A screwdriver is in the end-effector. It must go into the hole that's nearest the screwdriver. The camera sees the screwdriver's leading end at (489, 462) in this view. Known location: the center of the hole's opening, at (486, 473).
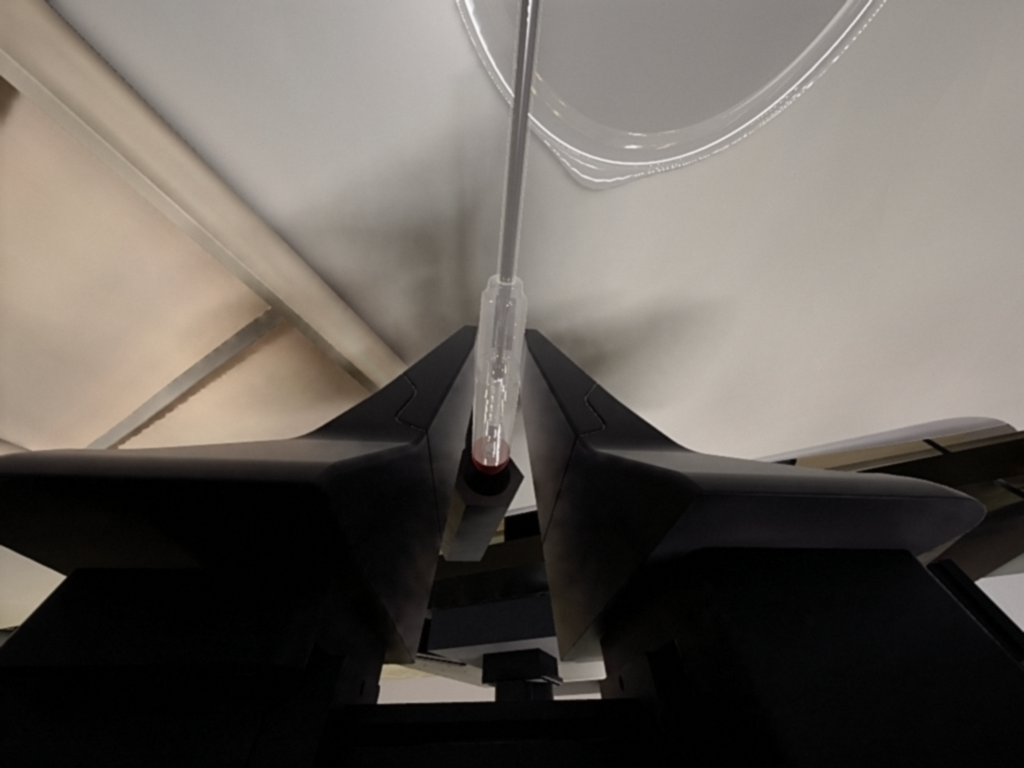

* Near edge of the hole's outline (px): (478, 494)
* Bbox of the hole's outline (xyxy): [462, 453, 510, 496]
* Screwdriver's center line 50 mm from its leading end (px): (498, 367)
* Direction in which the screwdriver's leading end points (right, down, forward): [-0.10, 0.76, 0.65]
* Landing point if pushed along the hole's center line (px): (488, 466)
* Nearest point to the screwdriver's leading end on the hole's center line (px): (488, 469)
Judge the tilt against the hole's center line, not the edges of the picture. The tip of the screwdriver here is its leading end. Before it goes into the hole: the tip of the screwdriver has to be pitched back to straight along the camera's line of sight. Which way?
Toward the lens
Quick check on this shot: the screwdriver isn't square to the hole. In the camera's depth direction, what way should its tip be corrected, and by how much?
Toward the camera, 3°
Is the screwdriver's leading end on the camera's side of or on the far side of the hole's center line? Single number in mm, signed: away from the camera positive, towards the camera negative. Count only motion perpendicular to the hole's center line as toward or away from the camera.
3
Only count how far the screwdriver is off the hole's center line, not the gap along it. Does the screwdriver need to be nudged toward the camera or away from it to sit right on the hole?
Toward it
